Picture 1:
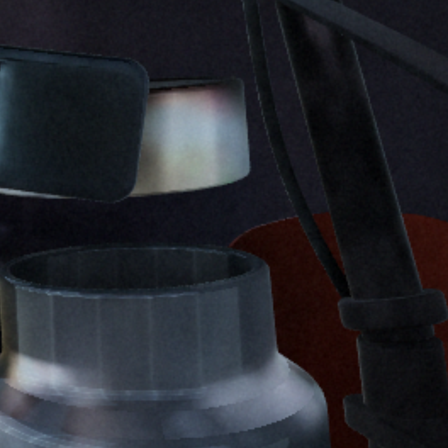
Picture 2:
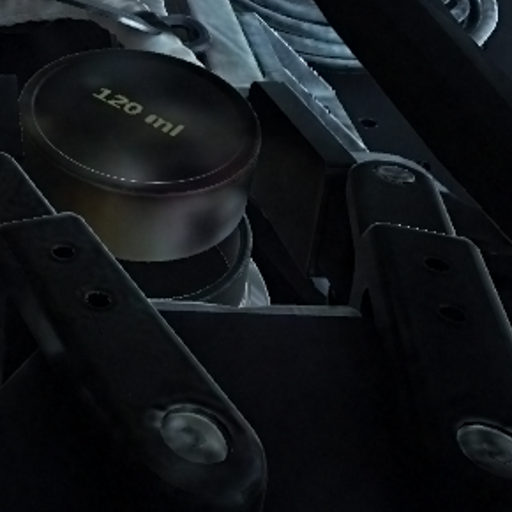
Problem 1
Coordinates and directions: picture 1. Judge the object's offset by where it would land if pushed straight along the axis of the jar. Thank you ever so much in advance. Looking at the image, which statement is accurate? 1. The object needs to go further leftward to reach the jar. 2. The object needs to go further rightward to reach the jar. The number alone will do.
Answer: 2

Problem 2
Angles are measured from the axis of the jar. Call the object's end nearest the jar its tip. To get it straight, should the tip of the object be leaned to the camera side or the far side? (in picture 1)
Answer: Lean it 5° to the camera side.

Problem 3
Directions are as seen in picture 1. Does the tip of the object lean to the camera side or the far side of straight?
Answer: It leans to the far side, by 5°.

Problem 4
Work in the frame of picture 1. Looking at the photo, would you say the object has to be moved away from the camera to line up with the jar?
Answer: No

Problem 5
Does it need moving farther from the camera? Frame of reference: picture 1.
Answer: No.
